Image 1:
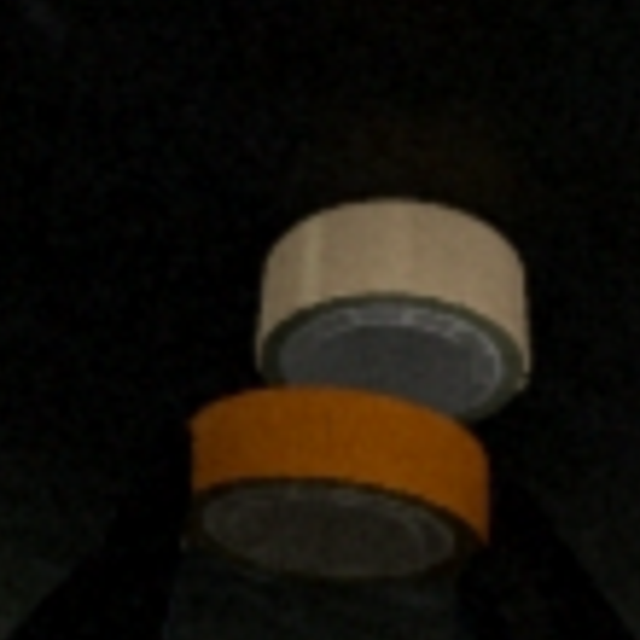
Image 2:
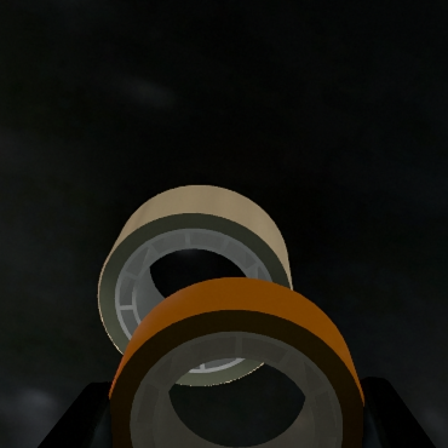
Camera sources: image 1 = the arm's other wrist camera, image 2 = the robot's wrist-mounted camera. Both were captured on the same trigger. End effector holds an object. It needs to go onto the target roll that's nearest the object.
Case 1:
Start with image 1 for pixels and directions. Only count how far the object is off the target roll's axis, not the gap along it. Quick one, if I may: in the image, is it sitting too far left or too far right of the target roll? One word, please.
left
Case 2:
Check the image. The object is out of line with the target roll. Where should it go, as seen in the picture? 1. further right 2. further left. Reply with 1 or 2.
1
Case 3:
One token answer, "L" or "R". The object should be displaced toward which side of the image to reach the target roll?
R
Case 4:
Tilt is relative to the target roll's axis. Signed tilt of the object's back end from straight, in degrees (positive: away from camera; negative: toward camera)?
+5°
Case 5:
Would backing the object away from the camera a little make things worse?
No
